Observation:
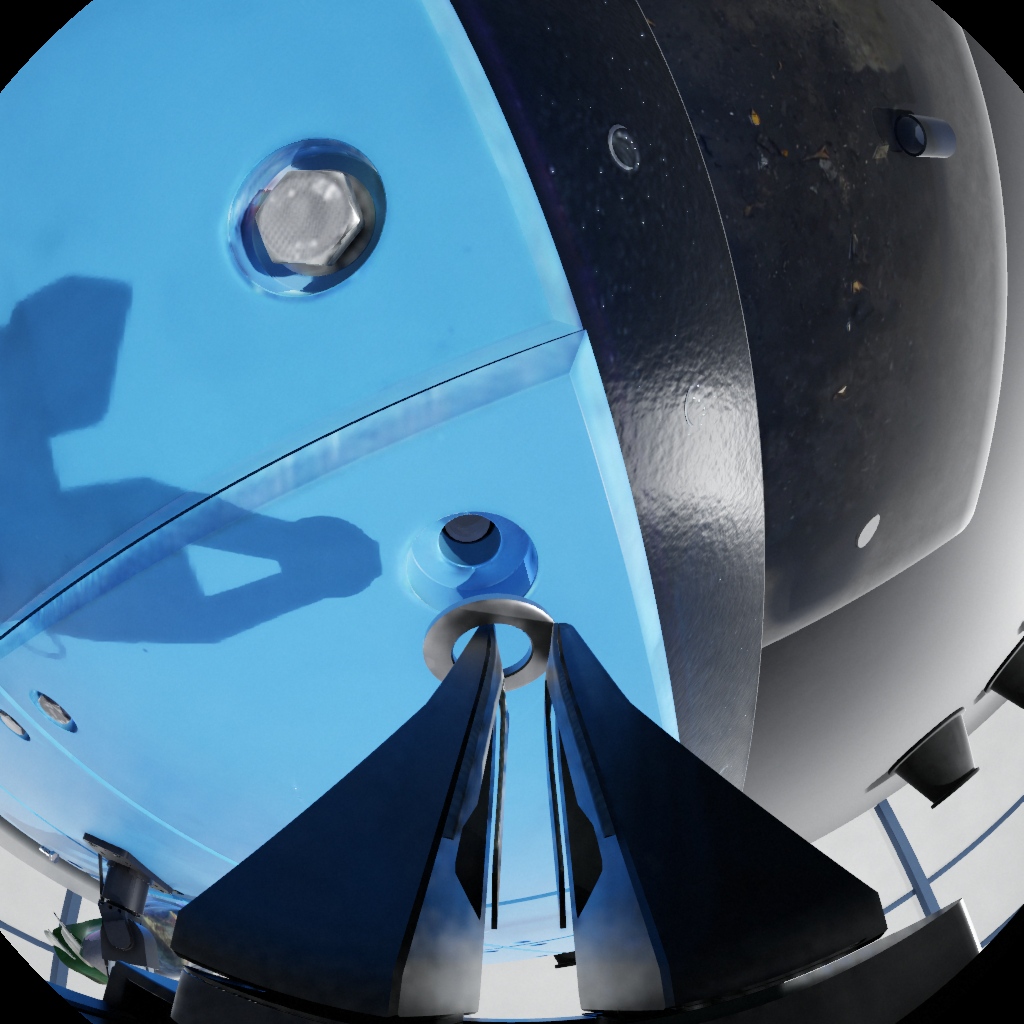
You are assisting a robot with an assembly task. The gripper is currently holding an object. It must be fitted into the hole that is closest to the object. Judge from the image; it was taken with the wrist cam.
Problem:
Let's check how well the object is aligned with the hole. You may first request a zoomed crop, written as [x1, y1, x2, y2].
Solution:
[270, 360, 680, 770]
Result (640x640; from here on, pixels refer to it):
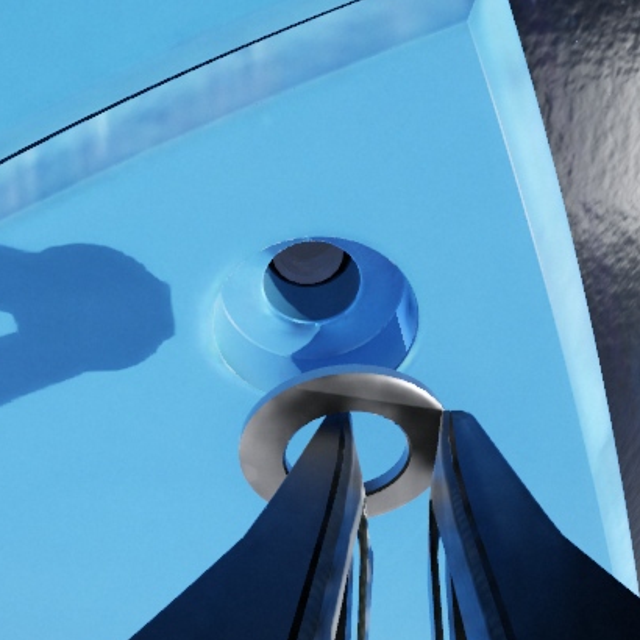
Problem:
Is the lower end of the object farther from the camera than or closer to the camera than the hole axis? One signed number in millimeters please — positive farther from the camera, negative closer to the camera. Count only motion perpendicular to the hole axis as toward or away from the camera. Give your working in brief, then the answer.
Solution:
Leading end at (345, 444), hole at (316, 327)
Gap along the axis ≈ 40.9 mm
Pushed straight in, it lands at (325, 286)
Its miss has a component of 40.0 px closer to the camera
Scale that way ≈ 4.29 px/mm
Offset = 40.0 / 4.29 = 9.3 mm
Answer: -9.3
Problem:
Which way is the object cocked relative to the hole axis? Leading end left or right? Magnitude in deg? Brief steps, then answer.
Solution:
Leading end at (345, 444)
10 mm back along its center line: (353, 497)
If it were straight, that would be at (352, 498)
The difference has a component of 0.5 px right
At about 7.65 px/mm, that's 0.5 / 7.65 = 0.1 mm
Its rear end leans asin(0.1 / 10) = 1° that way, so its leading end points left
Answer: 1 degree left
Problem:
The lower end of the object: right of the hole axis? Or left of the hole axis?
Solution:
right
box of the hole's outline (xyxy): [213, 238, 417, 402]
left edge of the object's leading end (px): (240, 455)
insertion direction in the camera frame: [-0.13, -0.49, 0.86]
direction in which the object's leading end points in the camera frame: [-0.13, -0.48, 0.87]
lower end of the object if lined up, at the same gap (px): (332, 488)
